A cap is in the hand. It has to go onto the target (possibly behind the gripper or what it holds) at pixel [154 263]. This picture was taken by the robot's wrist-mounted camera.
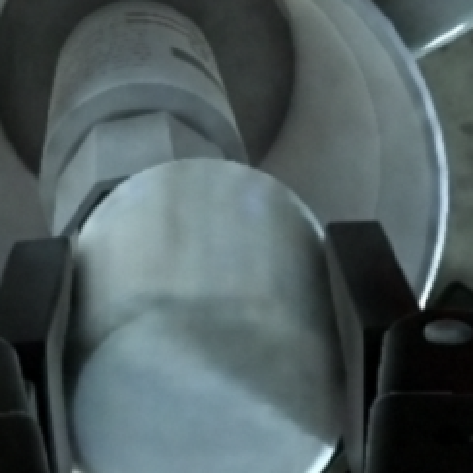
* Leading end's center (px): (201, 271)
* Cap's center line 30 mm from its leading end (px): (204, 392)
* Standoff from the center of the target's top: 10.7 mm
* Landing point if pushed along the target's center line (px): (196, 245)
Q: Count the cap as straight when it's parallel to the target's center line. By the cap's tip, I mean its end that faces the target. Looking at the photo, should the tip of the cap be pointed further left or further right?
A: It should be pointed further left.
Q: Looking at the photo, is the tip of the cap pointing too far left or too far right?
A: It's pointing too far right.
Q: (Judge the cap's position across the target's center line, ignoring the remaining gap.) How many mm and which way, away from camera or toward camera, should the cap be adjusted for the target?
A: 1.8 mm away from the camera.
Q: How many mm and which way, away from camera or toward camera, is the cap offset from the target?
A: 1.8 mm toward the camera.
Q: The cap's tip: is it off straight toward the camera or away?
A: Toward, by 6°.
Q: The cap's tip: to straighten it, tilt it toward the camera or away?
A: Away, by 6°.
